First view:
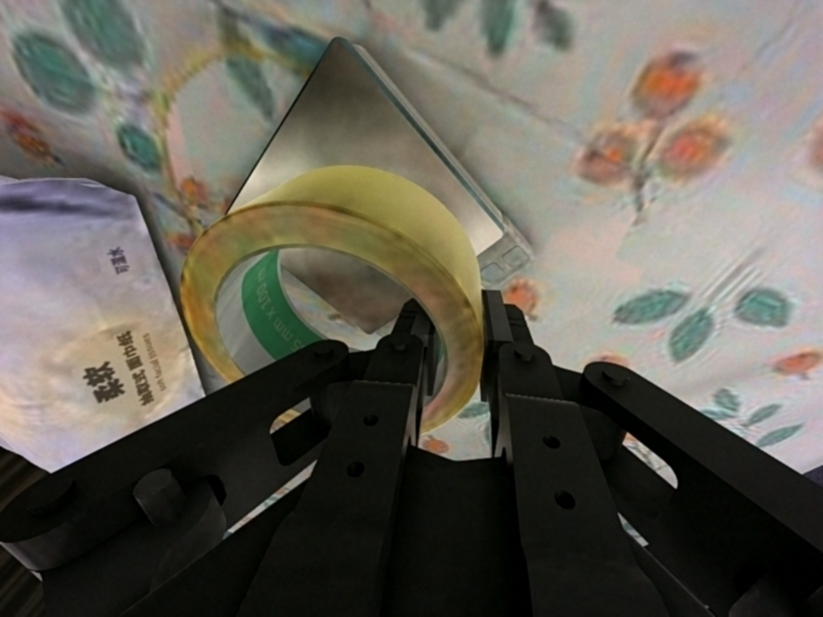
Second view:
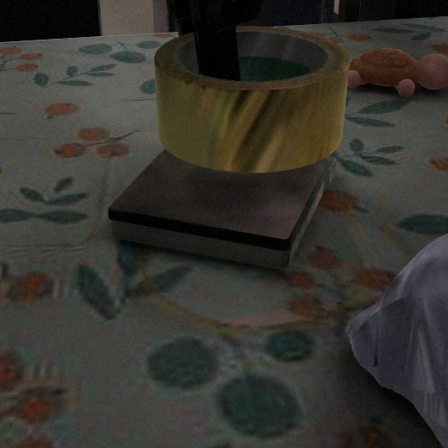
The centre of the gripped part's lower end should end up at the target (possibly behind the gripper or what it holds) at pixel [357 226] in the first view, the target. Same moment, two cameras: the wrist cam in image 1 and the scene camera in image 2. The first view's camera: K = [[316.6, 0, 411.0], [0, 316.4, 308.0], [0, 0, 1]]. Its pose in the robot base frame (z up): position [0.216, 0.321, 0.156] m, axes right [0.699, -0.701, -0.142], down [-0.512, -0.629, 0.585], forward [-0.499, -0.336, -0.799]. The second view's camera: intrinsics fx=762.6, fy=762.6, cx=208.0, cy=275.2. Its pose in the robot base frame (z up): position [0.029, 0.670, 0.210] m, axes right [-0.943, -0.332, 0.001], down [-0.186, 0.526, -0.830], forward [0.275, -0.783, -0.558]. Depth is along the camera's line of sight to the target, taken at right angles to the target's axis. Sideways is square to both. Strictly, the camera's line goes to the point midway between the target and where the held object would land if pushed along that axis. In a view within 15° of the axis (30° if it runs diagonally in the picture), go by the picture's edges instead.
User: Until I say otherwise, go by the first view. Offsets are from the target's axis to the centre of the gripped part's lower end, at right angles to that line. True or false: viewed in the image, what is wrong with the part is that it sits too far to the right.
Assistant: True
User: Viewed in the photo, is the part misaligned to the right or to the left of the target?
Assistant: Right
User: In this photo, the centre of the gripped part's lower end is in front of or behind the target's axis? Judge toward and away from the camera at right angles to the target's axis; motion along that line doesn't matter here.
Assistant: Behind
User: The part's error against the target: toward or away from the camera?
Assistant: Away
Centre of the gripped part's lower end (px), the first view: (364, 287)
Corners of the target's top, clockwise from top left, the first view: (335, 28), (509, 235), (369, 338), (220, 218)
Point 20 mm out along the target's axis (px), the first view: (343, 244)
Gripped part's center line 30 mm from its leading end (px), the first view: (341, 330)
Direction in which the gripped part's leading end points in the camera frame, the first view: [0.15, -0.57, 0.80]
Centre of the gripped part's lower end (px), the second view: (249, 131)
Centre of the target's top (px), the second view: (225, 182)
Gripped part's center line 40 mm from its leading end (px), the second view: (251, 59)
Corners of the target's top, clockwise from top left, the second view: (174, 135), (331, 158), (289, 241), (104, 208)
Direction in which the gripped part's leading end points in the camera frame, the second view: [0.01, 0.82, 0.57]
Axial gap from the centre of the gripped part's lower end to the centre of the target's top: 23.1 mm
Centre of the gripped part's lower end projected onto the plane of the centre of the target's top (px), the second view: (248, 170)
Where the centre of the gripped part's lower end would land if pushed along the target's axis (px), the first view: (376, 262)
